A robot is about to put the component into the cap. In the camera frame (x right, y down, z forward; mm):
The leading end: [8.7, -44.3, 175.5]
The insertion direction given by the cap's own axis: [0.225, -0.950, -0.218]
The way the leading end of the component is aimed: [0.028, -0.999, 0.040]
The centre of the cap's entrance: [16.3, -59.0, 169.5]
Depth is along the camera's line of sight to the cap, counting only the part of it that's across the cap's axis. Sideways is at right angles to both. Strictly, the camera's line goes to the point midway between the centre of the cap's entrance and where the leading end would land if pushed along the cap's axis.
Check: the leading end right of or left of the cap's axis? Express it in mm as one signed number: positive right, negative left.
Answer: -4
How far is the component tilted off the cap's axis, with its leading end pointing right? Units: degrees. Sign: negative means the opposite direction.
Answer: -12
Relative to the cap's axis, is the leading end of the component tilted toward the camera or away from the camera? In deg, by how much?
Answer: away, 15°
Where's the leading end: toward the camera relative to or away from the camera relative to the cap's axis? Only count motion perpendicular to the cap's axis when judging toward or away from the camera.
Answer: away
